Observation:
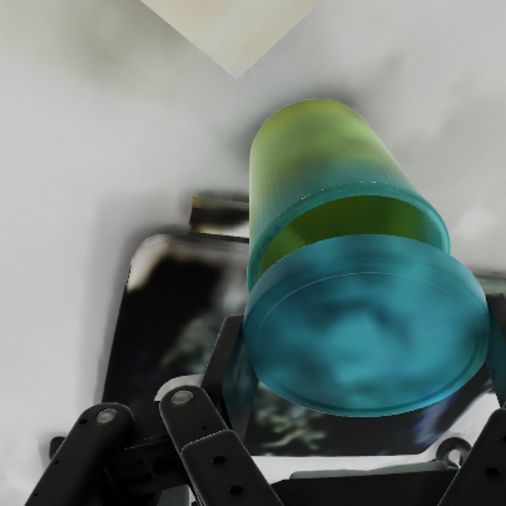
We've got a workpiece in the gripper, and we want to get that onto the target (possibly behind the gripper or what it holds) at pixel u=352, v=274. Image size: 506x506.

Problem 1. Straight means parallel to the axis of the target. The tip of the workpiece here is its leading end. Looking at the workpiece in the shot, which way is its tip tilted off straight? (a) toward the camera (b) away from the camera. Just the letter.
b

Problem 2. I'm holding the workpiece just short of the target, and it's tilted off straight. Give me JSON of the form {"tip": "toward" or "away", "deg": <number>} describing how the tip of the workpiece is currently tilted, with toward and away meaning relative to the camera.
{"tip": "away", "deg": 3}

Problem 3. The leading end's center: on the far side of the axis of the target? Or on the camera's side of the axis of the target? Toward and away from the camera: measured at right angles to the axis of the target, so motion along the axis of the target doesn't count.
Far side

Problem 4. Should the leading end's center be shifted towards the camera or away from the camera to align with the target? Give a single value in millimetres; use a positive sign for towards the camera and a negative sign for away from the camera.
2.6

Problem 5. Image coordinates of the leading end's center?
(366, 326)

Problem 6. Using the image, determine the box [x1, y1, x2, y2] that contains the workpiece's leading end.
[245, 233, 487, 393]

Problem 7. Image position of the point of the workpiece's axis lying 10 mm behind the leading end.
(367, 352)

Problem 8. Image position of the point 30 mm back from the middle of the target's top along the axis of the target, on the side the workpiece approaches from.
(377, 346)

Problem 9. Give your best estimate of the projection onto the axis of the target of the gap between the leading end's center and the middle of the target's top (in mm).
19.7

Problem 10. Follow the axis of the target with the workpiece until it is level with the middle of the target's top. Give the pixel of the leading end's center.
(351, 280)

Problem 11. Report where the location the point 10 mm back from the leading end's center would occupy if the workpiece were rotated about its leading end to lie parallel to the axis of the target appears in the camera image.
(375, 352)
